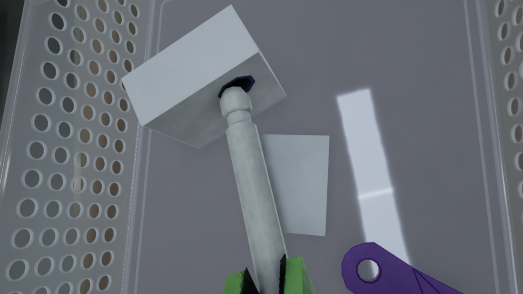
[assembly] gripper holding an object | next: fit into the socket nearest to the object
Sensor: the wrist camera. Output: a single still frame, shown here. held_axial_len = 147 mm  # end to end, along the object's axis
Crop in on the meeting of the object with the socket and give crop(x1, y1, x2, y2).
crop(170, 40, 300, 170)
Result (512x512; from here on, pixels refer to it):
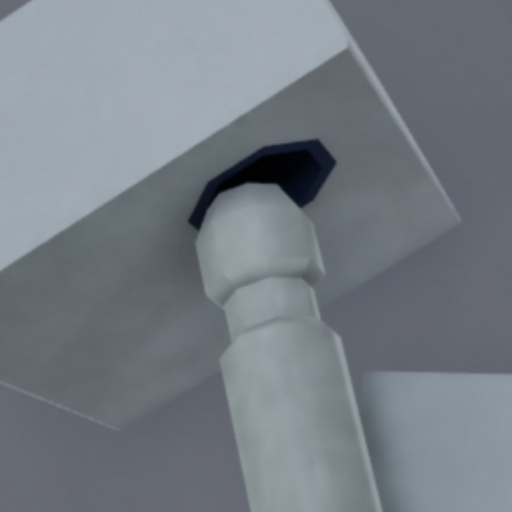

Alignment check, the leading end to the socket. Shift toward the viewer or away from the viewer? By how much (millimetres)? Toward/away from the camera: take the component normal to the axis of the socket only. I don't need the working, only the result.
away, 3.3 mm

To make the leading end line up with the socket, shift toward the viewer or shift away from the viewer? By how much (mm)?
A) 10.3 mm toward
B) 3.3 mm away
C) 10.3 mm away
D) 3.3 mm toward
B

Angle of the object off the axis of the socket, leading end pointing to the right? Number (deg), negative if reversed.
14

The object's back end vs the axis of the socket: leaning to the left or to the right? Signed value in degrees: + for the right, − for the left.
-14

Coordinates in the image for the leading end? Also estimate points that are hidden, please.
[247, 201]

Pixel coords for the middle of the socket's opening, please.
[263, 191]

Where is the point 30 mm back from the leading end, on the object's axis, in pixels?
[304, 457]

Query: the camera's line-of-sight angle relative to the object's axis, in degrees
62 degrees

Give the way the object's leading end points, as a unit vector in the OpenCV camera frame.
[-0.22, -0.92, 0.31]

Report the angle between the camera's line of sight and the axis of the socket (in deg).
63 degrees

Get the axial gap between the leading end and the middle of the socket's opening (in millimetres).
1.8 mm

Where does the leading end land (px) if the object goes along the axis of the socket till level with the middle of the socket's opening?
[240, 188]
